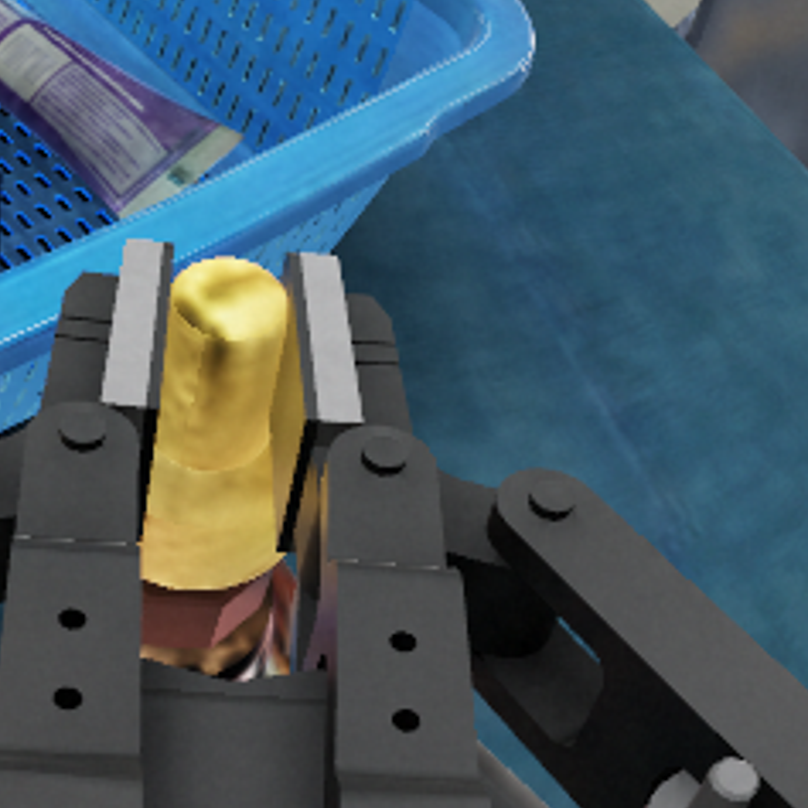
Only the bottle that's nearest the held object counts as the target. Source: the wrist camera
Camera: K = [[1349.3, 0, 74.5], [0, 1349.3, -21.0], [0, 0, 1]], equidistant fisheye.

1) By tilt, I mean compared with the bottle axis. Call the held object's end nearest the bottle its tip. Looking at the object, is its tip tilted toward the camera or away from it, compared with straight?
toward
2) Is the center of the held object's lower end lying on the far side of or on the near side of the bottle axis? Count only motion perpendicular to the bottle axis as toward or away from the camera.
Far side
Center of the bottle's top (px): x=184, y=527
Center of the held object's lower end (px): x=190, y=498
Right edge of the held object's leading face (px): x=303, y=520
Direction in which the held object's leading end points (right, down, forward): [-0.06, 0.84, 0.54]
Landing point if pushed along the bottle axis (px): x=188, y=506
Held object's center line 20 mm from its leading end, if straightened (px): x=208, y=424
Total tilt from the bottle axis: 4°
